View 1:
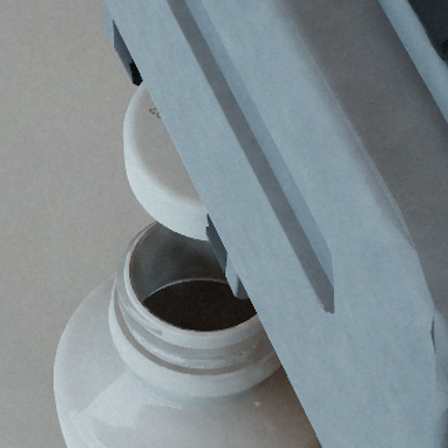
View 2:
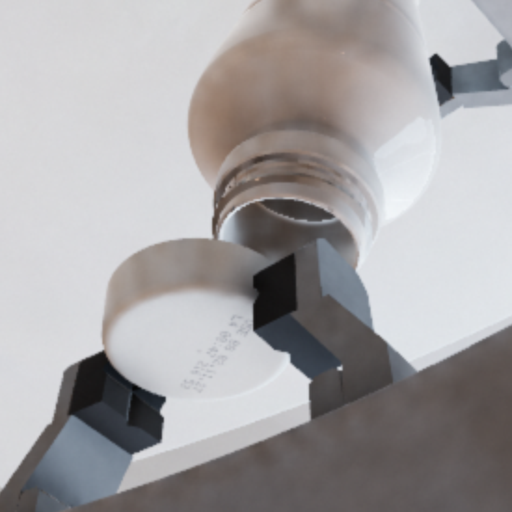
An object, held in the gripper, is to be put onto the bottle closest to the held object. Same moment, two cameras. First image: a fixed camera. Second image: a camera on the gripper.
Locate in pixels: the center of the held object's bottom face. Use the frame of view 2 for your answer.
(199, 302)
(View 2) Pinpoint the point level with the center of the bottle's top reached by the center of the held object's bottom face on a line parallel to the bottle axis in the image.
(218, 243)
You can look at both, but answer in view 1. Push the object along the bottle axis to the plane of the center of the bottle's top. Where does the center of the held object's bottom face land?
(217, 210)
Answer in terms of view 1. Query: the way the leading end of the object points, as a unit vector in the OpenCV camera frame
[0.10, 0.39, 0.91]
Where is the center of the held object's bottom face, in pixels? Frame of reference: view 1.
(220, 155)
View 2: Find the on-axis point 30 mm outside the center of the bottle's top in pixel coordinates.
(263, 357)
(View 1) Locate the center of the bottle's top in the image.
(204, 269)
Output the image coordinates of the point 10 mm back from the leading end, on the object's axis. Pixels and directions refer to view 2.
(198, 339)
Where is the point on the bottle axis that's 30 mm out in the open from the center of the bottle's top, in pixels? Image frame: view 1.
(207, 177)
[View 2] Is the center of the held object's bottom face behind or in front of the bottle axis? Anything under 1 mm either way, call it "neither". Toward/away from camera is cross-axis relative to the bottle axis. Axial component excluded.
behind
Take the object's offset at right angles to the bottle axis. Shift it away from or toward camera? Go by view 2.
Toward
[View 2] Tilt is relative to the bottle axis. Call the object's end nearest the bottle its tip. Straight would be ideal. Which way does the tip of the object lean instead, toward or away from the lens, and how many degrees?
Away from the lens, 4°
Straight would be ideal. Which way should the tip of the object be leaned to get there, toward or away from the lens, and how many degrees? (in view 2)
Toward the lens, 4°
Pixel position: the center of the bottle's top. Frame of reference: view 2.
(288, 249)
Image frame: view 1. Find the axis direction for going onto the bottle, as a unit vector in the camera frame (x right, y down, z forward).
[0.06, 0.58, 0.81]
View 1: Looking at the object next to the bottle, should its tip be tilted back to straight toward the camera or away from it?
Its tip should be tilted back toward the camera.
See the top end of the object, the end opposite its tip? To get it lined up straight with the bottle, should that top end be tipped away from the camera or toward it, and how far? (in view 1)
Away from the camera, 13 degrees.
